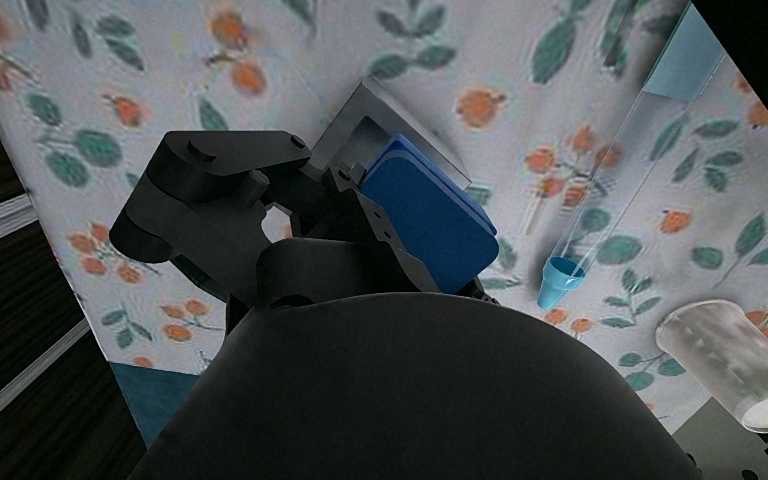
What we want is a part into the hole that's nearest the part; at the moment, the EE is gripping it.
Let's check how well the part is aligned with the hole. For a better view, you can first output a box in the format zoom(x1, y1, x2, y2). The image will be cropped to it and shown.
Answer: zoom(230, 50, 570, 390)
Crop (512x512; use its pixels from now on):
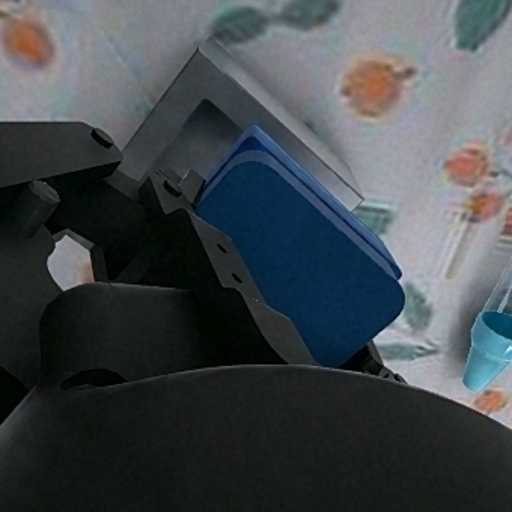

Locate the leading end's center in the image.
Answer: (260, 247)

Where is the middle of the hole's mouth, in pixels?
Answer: (216, 207)

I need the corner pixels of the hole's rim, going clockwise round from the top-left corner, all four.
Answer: (204, 95), (323, 201), (226, 296), (113, 212)

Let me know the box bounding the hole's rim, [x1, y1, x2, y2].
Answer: [113, 95, 323, 296]

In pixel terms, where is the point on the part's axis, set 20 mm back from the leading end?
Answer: (260, 268)

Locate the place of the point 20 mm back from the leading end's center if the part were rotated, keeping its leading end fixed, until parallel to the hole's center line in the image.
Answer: (260, 274)

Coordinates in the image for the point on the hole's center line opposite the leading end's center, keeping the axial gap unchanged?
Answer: (208, 247)

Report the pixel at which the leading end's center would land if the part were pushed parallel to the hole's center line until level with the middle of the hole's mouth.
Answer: (261, 207)

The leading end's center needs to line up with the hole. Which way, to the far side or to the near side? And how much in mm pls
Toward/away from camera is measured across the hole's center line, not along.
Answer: 2 mm to the far side

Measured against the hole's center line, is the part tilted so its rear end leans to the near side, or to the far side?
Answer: Near side

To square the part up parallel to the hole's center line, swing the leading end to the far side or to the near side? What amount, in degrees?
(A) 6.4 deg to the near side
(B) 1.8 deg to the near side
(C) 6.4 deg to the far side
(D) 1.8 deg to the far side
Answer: A

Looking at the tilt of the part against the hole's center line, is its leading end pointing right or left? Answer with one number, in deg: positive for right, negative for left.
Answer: 0.9
